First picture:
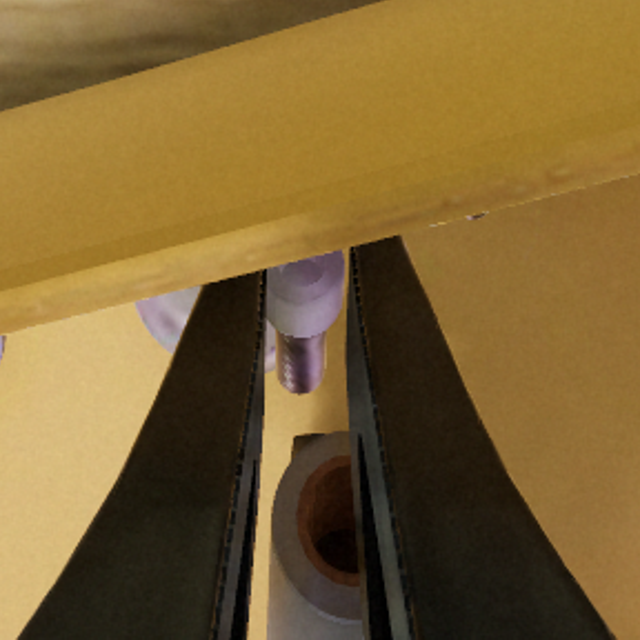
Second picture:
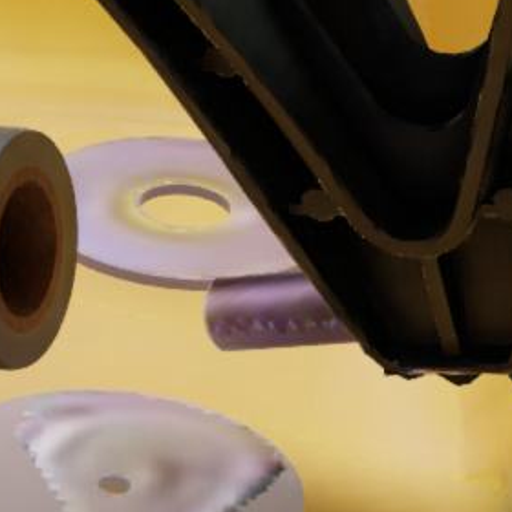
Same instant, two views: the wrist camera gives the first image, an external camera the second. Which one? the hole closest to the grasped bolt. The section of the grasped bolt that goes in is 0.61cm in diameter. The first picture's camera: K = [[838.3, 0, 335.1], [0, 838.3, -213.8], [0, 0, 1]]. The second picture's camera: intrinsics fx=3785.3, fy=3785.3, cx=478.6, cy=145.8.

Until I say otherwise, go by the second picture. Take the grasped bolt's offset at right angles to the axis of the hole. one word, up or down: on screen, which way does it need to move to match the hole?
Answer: up

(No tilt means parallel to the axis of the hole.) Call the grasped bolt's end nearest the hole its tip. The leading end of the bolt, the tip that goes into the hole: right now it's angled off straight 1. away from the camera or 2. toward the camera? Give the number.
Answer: 1

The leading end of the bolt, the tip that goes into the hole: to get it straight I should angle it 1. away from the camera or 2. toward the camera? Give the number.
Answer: 2

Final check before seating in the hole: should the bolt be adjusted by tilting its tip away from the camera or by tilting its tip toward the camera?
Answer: It should be adjusted by tilting its tip 3° toward the camera.

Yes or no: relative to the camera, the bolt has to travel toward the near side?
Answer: Yes

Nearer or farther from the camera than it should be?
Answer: farther

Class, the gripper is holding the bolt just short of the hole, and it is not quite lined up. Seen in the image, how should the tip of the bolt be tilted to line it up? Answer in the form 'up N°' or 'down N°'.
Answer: up 7°

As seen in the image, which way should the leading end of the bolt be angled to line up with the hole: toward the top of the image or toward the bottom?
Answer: top

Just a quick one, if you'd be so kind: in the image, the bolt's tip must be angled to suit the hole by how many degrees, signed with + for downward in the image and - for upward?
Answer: -7°
